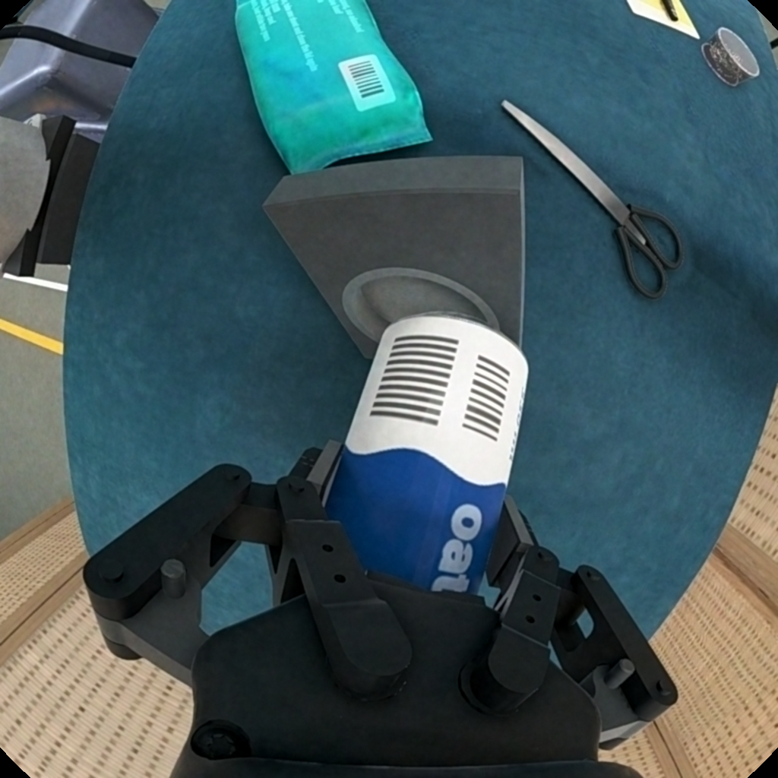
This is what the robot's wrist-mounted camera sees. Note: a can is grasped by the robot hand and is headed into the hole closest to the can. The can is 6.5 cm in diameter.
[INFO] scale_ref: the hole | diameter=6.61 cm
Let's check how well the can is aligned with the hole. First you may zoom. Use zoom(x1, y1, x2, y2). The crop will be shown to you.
zoom(280, 220, 680, 620)
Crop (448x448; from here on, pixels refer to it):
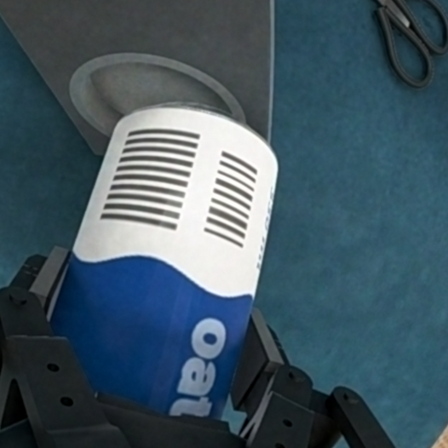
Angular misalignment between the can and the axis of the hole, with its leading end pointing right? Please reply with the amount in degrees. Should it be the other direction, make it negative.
+1
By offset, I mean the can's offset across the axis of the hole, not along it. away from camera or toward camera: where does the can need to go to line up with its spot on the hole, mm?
away from camera, 4 mm
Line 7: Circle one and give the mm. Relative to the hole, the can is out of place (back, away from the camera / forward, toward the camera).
Forward, toward the camera, 4 mm
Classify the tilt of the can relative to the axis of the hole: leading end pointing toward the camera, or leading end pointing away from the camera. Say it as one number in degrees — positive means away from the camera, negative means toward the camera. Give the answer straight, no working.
0
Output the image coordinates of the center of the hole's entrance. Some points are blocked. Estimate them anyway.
(155, 114)
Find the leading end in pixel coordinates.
(198, 139)
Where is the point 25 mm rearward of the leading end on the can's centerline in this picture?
(184, 196)
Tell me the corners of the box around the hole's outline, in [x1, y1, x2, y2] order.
[80, 62, 234, 154]
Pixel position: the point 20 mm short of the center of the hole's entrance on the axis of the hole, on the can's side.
(143, 156)
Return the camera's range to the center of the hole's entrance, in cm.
17.1 cm
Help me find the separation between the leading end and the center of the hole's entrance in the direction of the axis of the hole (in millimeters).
8 mm
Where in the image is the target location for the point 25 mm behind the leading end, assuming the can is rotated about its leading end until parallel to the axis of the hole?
(185, 196)
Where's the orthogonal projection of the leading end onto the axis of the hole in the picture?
(150, 131)
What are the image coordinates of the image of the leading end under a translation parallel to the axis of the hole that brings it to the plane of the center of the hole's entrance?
(202, 121)
